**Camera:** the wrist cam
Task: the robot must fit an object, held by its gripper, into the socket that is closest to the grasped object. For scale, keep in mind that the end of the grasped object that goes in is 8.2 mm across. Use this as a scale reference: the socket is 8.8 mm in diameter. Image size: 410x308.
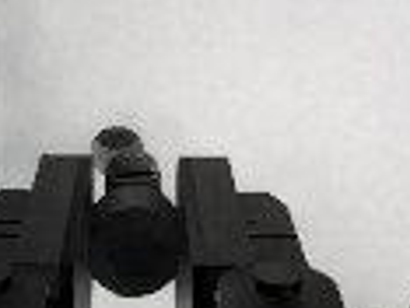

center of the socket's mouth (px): (116, 152)
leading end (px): (133, 174)
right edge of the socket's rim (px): (143, 152)
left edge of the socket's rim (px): (89, 153)
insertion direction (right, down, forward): [-0.07, -0.29, 0.96]
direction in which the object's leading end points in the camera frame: [-0.06, -0.28, 0.96]
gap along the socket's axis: 19 mm
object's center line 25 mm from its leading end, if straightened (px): (135, 244)
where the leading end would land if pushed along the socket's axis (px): (132, 134)
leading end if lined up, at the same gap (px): (116, 195)
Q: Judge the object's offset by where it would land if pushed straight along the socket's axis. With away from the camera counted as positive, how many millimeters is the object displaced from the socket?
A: -3 mm
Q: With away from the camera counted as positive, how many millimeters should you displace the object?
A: 3 mm
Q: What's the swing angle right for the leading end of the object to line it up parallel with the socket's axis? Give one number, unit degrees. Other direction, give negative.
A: 0
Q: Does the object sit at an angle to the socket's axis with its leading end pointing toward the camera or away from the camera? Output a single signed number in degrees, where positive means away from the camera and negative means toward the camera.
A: 0
